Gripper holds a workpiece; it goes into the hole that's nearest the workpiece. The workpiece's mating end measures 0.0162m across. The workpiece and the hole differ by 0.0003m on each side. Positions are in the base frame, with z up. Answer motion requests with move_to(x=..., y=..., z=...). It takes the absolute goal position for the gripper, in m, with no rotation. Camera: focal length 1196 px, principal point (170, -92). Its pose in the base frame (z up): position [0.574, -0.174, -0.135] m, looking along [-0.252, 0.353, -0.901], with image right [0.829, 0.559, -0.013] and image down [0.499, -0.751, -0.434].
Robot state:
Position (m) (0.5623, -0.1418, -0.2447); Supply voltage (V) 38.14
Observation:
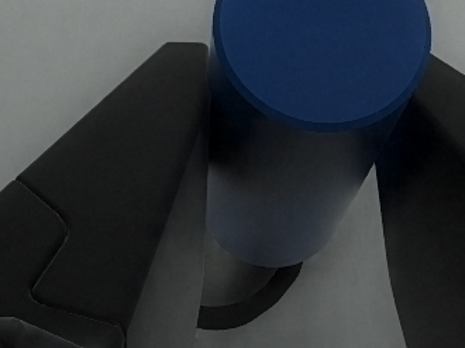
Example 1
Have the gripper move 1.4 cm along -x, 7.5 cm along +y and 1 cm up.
move_to(x=0.5483, y=-0.0668, z=-0.2347)
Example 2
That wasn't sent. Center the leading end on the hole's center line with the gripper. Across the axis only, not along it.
move_to(x=0.5584, y=-0.1474, z=-0.2447)
